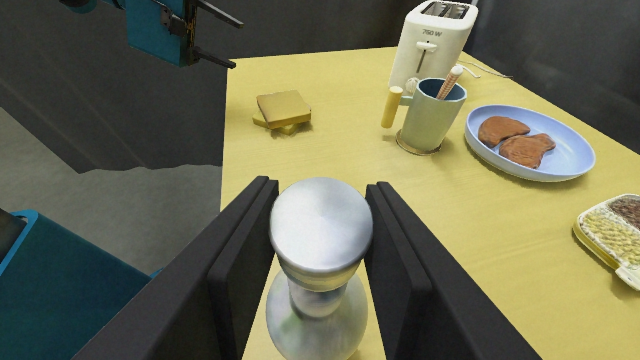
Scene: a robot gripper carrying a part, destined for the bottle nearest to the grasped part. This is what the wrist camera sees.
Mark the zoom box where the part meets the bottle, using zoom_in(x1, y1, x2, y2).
zoom_in(260, 170, 450, 360)
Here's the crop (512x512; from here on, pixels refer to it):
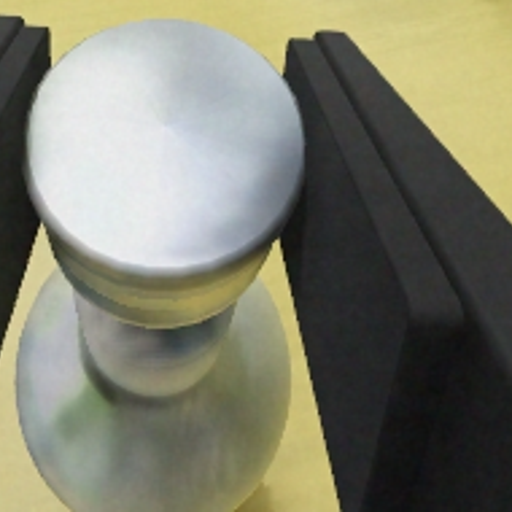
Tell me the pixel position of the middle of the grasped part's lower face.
x=160, y=206
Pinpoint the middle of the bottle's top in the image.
x=155, y=274
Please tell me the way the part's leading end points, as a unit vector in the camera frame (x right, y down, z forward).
[-0.02, 0.60, 0.80]
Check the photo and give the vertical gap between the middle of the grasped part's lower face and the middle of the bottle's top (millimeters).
26.0 mm
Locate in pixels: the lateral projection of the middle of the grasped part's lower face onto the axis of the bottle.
x=157, y=206
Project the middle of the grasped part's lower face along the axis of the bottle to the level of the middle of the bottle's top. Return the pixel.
x=158, y=275
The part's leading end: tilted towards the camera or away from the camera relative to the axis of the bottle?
Away
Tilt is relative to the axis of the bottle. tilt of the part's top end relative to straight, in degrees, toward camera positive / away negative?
+4°
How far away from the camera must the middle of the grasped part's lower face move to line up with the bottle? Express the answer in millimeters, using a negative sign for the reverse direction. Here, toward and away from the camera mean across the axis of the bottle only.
0.1
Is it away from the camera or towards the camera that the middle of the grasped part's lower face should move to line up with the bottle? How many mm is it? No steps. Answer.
Away, 0.1 mm
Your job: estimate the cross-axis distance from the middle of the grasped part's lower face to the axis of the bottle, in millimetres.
0.4 mm
